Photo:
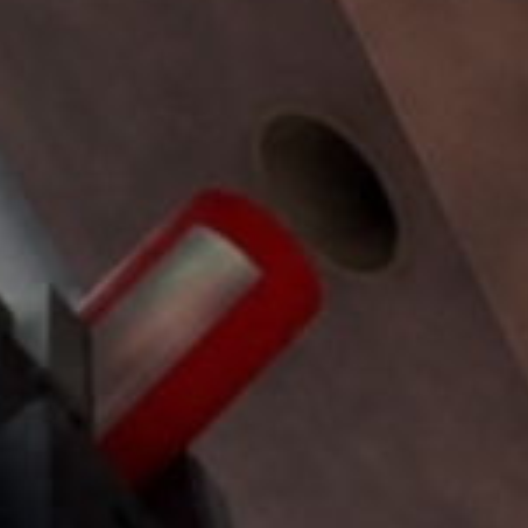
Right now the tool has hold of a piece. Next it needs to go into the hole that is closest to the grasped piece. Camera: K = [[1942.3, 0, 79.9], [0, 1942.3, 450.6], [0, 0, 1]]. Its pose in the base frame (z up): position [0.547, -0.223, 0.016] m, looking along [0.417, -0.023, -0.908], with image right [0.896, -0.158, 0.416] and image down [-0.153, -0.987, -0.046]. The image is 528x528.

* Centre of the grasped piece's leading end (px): x=254, y=254
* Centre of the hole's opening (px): x=327, y=194
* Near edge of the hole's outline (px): x=368, y=162
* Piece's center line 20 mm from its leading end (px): x=114, y=395
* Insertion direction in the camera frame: [0.73, -0.58, 0.36]
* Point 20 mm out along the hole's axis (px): x=180, y=308
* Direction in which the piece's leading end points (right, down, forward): [0.66, -0.67, 0.34]
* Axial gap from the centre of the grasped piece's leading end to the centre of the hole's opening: 11.6 mm
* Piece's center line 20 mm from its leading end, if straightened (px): x=99, y=375
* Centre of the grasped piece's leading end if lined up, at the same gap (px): x=244, y=259
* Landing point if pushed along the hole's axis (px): x=339, y=188
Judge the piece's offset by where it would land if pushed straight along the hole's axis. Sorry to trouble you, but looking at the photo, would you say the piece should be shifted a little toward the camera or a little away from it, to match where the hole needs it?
away
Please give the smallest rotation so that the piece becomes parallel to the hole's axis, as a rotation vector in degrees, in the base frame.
[0, 0, -6]
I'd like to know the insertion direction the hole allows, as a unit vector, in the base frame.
[0.89, 0.45, 0.00]
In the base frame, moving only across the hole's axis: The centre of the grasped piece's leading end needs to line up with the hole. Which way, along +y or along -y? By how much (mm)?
-y, 0.2 mm
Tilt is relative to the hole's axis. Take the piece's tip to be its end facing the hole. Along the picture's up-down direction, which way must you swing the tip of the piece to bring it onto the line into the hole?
Downward
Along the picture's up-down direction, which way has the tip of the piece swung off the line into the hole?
Upward
